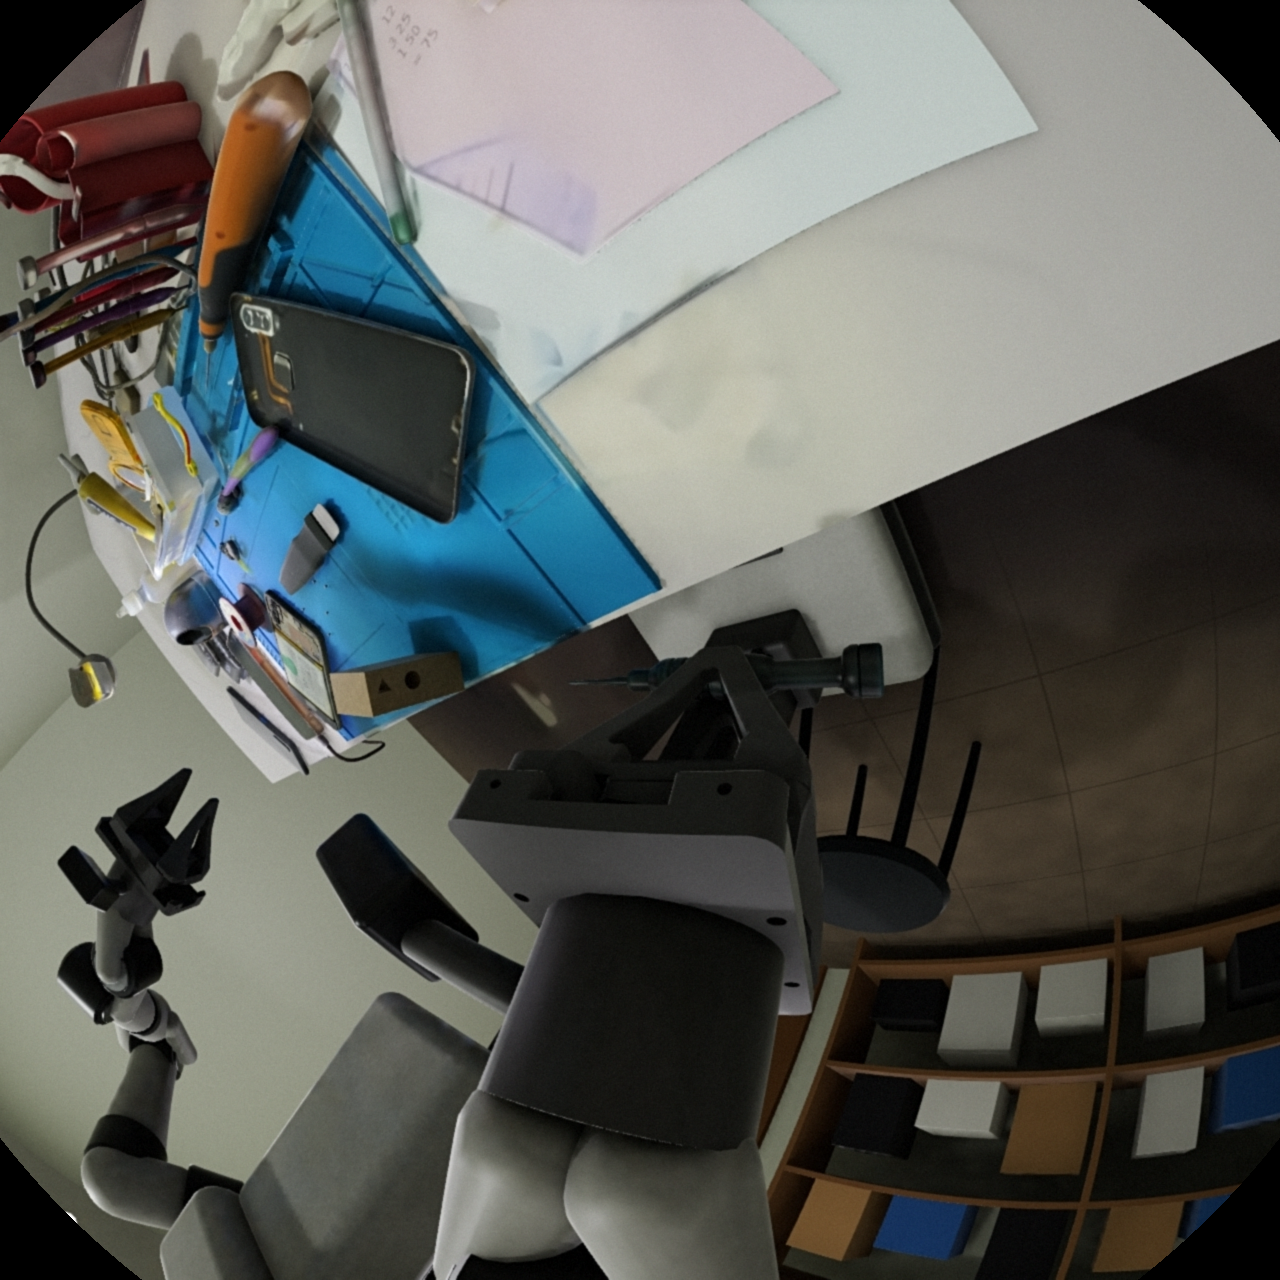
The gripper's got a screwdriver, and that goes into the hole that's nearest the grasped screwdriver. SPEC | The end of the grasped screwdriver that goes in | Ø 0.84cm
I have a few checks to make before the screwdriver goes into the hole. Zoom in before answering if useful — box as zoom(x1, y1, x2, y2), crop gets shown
zoom(320, 530, 710, 920)
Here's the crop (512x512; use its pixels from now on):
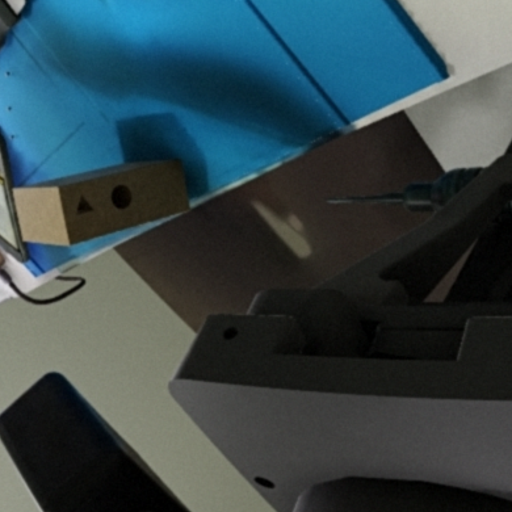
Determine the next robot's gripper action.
Tilt the screwdriver's rear end 11° to the near side, pivoting on its leading end. Move the screwdriver 2.3 mm toward the top of the picture. Then push it straight in.
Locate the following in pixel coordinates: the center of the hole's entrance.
[121, 196]
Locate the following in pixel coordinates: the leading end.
[324, 200]
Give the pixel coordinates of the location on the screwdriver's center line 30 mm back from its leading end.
[416, 197]
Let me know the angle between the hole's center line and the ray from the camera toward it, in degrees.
32°
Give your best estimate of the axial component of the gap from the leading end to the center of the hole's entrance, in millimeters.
113.3 mm
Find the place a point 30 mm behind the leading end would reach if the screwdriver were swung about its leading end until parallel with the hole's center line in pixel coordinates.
[406, 199]
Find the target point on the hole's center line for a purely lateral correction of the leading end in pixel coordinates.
[325, 192]
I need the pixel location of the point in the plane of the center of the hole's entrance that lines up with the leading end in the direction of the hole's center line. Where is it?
[121, 202]
